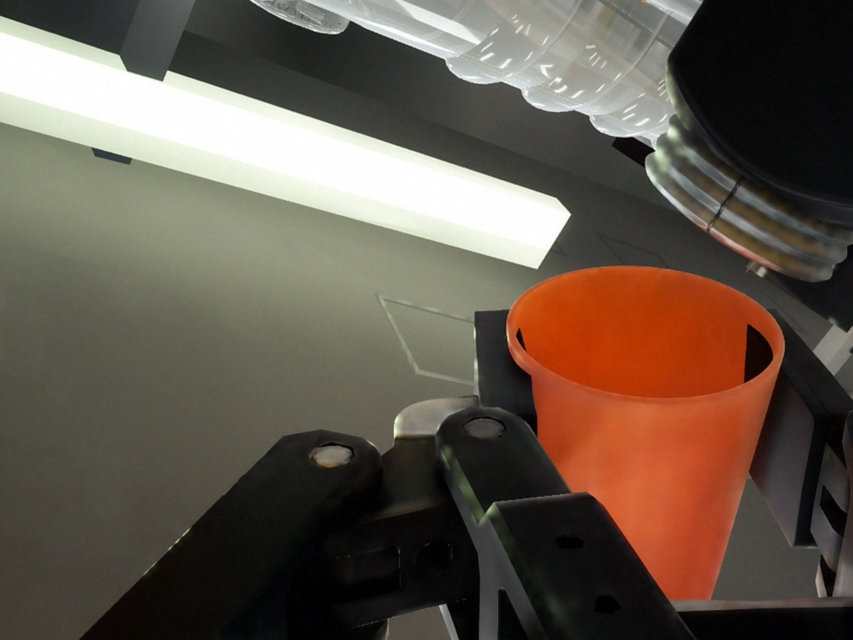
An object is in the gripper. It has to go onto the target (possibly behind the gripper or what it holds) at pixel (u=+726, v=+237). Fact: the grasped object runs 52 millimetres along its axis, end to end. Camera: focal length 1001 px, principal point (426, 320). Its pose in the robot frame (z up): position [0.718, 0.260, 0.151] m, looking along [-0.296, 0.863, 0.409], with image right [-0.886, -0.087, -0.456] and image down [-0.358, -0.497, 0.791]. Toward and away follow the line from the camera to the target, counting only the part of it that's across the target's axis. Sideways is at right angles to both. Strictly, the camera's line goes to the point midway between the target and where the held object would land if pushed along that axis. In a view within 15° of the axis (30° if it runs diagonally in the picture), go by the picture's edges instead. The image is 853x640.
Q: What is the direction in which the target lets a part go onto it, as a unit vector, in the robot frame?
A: [0.00, 0.00, -1.00]

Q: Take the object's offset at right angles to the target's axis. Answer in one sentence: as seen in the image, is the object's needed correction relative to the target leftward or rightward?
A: Its needed correction is rightward.

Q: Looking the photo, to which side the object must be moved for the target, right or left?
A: Right

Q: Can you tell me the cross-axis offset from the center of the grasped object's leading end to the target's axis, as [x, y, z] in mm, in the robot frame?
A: [-4.3, 1.8, 0.0]

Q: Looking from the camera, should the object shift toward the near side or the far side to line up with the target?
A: Far side

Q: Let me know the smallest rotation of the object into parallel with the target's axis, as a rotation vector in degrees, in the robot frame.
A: [-2, 29, 0]

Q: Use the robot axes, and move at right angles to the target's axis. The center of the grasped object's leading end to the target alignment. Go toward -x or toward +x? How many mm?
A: 4.3 mm -x

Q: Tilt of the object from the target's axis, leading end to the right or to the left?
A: Left

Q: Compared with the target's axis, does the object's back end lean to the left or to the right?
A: Right

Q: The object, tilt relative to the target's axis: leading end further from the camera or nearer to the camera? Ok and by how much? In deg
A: 14 degrees nearer
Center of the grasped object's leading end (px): (643, 322)
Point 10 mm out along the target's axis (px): (687, 293)
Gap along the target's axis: 16.4 mm
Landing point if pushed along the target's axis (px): (706, 231)
